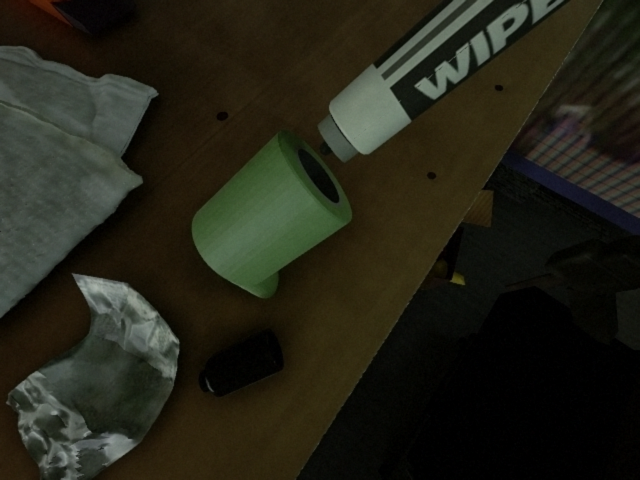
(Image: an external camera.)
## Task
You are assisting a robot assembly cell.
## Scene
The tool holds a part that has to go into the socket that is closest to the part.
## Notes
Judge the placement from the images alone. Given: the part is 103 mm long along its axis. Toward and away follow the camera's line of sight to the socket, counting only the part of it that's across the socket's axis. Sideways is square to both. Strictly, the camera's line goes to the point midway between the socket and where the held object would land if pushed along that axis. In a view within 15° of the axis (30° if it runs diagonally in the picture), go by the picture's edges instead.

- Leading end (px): (320, 153)
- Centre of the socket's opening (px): (319, 175)
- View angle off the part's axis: 77.6°
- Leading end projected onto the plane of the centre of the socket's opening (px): (308, 163)
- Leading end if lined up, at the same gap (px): (331, 166)
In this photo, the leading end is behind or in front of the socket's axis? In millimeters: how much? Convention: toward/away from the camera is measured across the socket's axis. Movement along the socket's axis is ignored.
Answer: In front, 1.3 mm
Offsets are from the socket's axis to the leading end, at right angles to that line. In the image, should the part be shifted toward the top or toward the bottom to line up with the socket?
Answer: Toward the bottom
